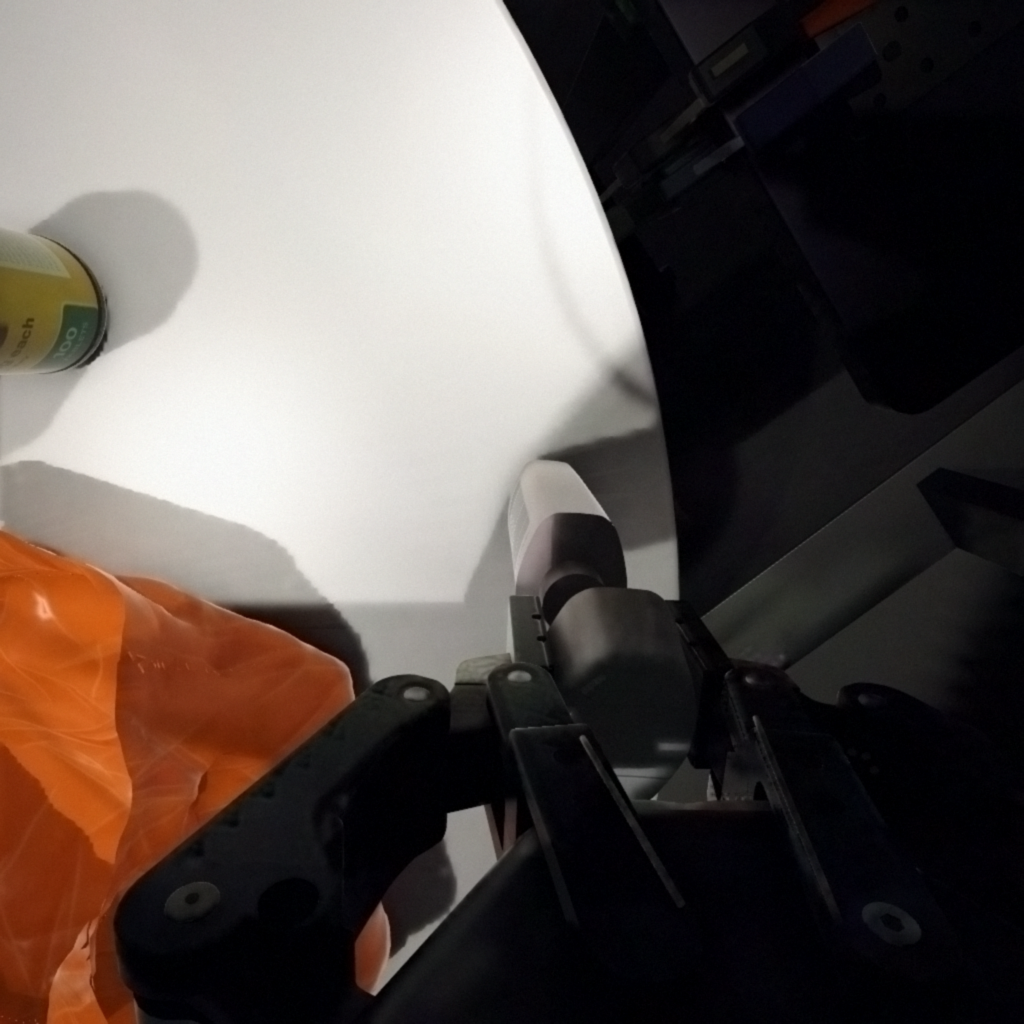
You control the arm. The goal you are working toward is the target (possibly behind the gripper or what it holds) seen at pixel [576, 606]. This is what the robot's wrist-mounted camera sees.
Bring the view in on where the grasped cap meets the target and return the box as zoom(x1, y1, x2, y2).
zoom(430, 510, 720, 800)
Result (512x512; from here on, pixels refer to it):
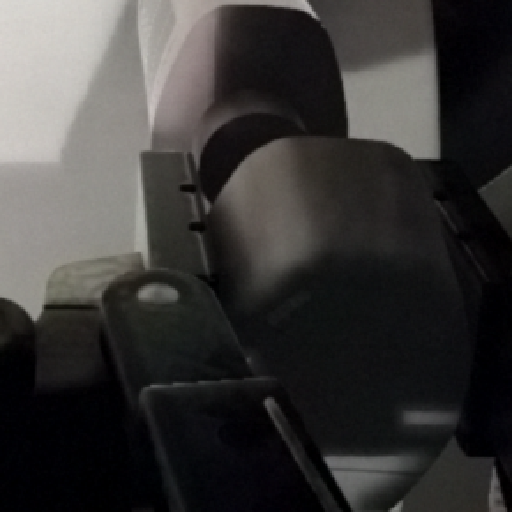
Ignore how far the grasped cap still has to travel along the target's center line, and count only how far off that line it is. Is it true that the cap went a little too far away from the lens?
Yes
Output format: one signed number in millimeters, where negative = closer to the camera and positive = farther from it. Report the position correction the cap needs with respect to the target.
-4.1
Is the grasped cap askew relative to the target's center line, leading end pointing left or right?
right
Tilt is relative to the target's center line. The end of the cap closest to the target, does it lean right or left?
It leans right.
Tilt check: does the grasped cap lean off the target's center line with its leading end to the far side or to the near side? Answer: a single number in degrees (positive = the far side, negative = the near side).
-19
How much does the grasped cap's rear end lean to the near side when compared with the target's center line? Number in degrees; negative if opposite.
-19
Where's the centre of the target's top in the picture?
(258, 169)
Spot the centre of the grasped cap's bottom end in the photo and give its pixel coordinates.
(307, 276)
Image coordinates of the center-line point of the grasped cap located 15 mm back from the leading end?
(326, 369)
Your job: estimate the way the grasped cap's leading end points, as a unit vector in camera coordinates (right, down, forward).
[-0.03, -0.54, 0.84]
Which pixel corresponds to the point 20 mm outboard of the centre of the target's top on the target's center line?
(276, 222)
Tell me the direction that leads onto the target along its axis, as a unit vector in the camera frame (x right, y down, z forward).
[-0.03, -0.22, 0.97]
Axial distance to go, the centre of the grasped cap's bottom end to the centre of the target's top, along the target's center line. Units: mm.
29.4 mm
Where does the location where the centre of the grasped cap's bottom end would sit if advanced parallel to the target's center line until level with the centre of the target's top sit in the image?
(277, 190)
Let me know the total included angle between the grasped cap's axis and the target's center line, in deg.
20
